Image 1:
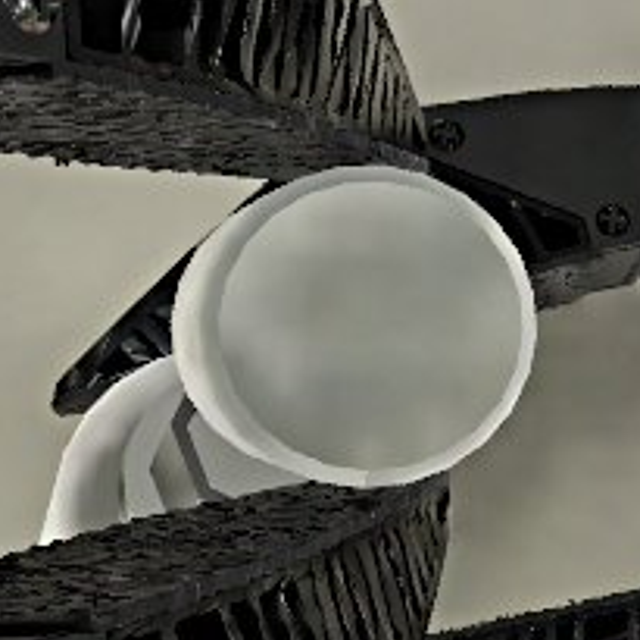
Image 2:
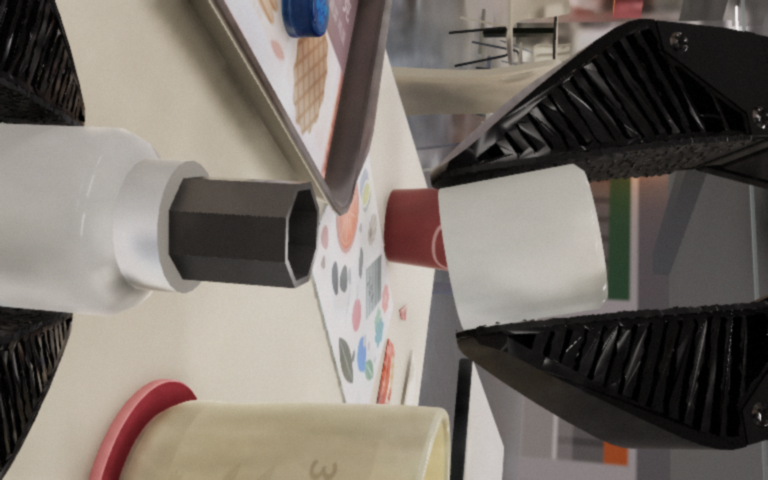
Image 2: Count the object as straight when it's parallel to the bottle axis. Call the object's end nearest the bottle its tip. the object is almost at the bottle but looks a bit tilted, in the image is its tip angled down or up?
its tip is angled down.

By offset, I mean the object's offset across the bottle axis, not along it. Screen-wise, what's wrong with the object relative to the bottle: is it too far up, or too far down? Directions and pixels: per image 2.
It's too far down on the screen.

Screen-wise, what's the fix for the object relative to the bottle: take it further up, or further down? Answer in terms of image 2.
Take it further up on the screen.

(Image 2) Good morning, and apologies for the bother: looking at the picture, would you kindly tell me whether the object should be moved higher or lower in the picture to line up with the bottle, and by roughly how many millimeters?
Higher, by 2.9 mm

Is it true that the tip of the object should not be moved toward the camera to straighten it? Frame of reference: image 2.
Yes
